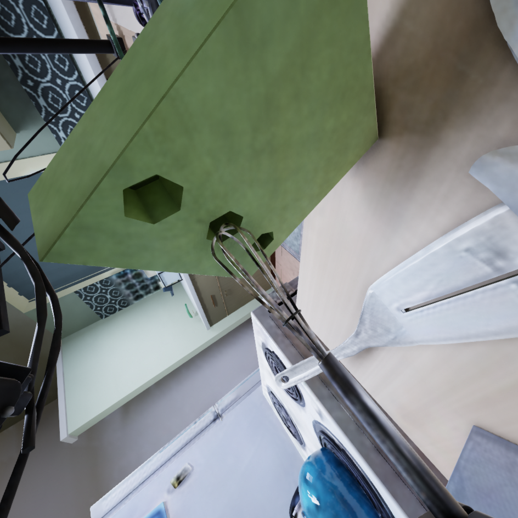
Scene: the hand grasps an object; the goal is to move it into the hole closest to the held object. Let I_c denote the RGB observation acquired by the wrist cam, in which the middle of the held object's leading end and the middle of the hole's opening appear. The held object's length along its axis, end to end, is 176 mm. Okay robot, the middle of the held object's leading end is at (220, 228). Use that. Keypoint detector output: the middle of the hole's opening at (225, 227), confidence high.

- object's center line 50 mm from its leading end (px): (295, 322)
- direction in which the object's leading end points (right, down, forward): [-0.64, -0.67, 0.38]
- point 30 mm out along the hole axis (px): (262, 274)
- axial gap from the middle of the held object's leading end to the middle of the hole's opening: 3 mm
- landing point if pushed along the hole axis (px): (216, 224)
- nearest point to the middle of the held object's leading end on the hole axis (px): (228, 232)
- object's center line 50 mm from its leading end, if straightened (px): (292, 323)
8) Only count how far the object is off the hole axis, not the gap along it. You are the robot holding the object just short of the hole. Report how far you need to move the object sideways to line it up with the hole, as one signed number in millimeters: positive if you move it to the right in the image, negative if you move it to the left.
+2 mm
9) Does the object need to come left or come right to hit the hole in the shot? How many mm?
Right, 2 mm
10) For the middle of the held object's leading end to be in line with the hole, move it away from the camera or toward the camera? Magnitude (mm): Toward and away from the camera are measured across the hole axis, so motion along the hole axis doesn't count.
away, 6 mm
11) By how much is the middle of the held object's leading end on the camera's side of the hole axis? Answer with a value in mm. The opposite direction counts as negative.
6
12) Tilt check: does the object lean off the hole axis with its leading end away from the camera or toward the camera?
toward
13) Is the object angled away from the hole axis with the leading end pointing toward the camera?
yes
